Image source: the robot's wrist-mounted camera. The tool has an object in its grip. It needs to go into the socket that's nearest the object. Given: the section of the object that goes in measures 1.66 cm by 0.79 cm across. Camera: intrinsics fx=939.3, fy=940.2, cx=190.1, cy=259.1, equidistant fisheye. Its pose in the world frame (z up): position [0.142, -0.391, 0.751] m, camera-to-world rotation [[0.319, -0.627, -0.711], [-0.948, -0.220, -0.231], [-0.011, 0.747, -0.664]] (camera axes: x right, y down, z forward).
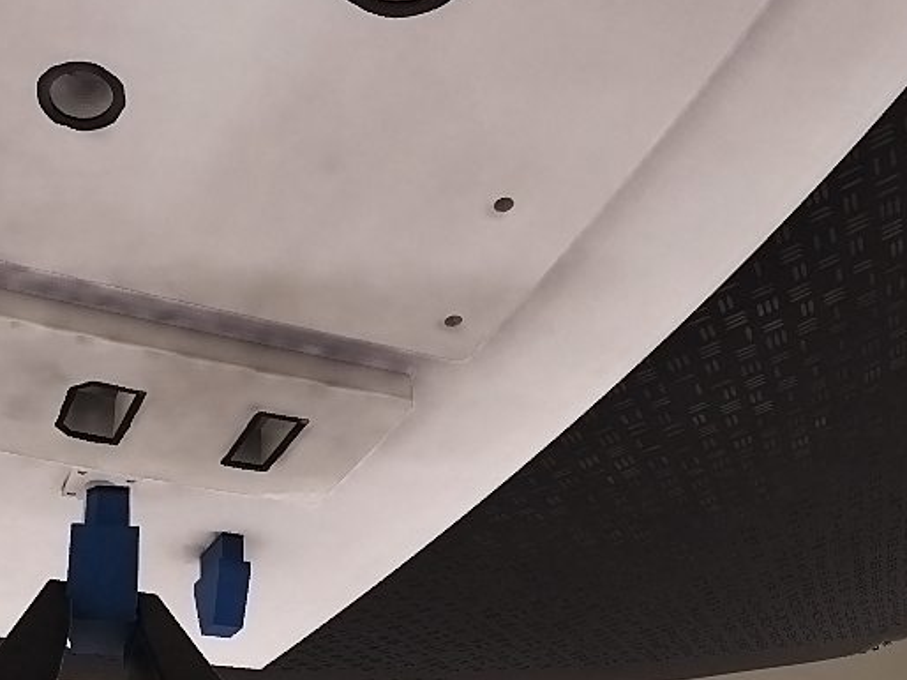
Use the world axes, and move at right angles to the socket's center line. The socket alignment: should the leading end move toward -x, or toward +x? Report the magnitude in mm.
6 mm -x
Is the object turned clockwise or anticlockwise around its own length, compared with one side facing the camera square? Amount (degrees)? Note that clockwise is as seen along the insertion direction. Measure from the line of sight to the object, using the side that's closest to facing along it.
3° anticlockwise
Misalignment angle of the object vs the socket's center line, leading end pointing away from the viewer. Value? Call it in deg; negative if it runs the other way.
-1
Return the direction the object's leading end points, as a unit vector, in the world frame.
[0.02, 0.01, -1.00]
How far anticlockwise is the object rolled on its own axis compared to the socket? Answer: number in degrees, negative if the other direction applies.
16
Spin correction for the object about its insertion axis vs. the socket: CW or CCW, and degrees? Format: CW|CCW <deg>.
CW 16
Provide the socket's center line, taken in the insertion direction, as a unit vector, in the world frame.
[0.00, 0.00, -1.00]
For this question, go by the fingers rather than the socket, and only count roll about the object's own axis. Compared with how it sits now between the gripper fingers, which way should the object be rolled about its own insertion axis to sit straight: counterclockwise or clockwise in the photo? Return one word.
clockwise
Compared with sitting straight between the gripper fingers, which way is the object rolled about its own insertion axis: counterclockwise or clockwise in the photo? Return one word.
counterclockwise
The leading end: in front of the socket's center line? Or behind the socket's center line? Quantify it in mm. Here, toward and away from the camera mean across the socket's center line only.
5 mm in front
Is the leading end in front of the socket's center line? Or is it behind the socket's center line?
In front
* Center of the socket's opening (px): (97, 413)
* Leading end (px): (109, 505)
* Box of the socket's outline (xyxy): [59, 383, 137, 441]
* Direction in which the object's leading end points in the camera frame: [0.01, -0.76, 0.65]
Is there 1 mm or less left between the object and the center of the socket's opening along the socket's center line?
No
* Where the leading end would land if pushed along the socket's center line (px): (116, 401)
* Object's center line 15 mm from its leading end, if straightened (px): (104, 577)
